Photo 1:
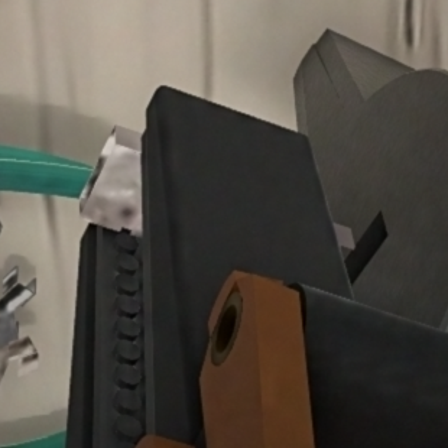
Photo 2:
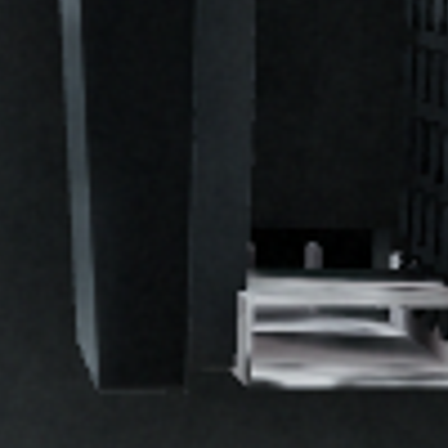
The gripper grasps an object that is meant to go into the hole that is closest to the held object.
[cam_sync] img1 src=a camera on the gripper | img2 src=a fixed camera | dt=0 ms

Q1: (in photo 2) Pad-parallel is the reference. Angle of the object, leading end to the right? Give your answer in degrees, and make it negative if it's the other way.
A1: -1
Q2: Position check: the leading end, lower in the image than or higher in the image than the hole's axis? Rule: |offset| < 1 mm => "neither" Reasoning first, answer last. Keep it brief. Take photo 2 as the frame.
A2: Leading end at [277, 276], hole at [284, 273]
Gap along the axis ≈ 2.3 mm
Pushed straight in, it lands at [276, 273]
Its miss has a component of 0.3 px toward the bottom of the picture
Scale that way ≈ 15.9 px/mm
Offset = 0.3 / 15.9 = 0.0 mm
Answer: neither
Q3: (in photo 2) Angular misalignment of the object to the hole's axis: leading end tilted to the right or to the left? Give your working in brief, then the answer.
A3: Leading end at [277, 276]
30 mm back along its center line: [347, 333]
If it were straight, that would be at [288, 325]
The difference has a component of 59.7 px to the right
At about 19.0 px/mm, that's 59.7 / 19.0 = 3.1 mm
Its tail end leans asin(3.1 / 30) = 6° that way, so its leading end points to the left
Answer: Left
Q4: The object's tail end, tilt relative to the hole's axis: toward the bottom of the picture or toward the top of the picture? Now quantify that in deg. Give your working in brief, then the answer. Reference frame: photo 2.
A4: Leading end at [277, 276]
30 mm back along its center line: [347, 333]
If it were straight, that would be at [288, 325]
The difference has a component of 8.8 px toward the bottom of the picture
At about 18.93 px/mm, that's 8.8 / 18.93 = 0.5 mm
Its tail end leans asin(0.5 / 30) = 1° that way, so its leading end points toward the top of the picture
Answer: 1° down
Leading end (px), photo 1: [345, 249]
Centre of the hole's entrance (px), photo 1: [358, 259]
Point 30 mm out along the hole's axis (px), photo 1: [159, 175]
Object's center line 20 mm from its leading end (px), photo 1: [206, 205]
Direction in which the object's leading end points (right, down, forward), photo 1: [0.91, 0.34, 0.25]
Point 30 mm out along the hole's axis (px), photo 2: [297, 321]
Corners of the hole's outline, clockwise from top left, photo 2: [180, 226], [391, 230], [389, 320], [177, 316]
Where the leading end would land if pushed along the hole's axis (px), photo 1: [360, 256]
